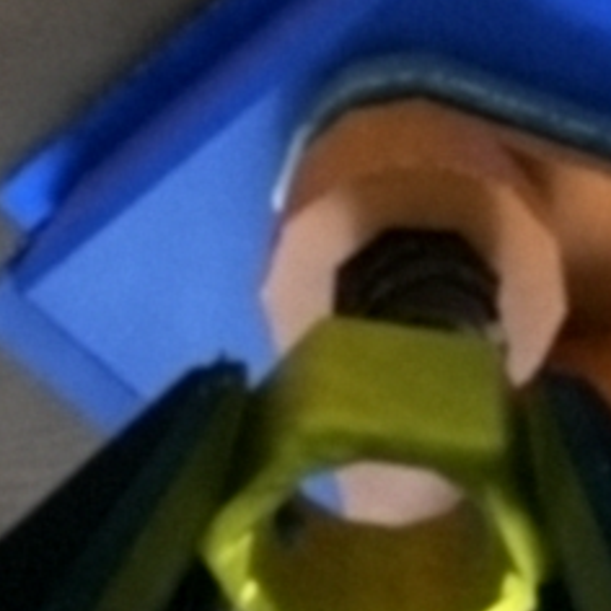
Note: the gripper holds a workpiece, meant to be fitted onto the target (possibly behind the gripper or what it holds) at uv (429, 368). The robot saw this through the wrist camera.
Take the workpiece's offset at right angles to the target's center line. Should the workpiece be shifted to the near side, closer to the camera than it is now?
No

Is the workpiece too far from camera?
No

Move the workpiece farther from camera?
Yes

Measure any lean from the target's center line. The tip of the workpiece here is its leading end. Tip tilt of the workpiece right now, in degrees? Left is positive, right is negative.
-4°

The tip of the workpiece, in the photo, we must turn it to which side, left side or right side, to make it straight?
left

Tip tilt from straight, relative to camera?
3° toward the camera.

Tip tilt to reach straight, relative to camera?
3° away from the camera.

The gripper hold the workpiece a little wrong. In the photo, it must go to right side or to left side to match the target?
Right side

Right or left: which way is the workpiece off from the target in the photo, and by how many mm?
Left, 5.4 mm
